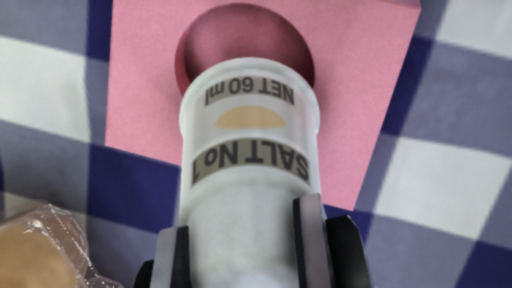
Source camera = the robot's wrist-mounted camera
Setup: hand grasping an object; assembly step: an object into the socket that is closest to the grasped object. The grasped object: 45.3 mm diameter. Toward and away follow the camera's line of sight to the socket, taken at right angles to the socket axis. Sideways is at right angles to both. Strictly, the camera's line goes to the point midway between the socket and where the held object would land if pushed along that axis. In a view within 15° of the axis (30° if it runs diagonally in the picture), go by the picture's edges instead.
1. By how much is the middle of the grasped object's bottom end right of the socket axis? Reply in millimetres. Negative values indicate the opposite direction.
8.5
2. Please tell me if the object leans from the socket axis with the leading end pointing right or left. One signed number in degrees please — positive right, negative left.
-14
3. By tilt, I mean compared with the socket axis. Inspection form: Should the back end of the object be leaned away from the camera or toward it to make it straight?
The back end should be leaned 3° toward the camera.
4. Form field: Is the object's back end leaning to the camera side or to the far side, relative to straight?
The back end leans 3° to the far side.
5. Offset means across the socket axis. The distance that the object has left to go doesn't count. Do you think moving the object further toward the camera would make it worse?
No
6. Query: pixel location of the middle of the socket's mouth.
[243, 74]
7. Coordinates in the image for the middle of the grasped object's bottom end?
[249, 117]
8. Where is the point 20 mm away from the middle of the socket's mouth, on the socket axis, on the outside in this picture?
[229, 98]
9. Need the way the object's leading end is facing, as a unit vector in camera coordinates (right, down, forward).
[-0.02, -0.60, 0.80]
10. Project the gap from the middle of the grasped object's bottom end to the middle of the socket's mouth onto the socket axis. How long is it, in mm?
8.2 mm
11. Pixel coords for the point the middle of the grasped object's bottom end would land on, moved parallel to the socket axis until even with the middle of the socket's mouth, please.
[254, 107]
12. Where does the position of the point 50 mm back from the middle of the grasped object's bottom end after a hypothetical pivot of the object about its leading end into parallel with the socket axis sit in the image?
[209, 203]
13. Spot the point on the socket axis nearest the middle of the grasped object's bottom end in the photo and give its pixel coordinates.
[237, 83]
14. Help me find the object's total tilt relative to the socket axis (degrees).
15°
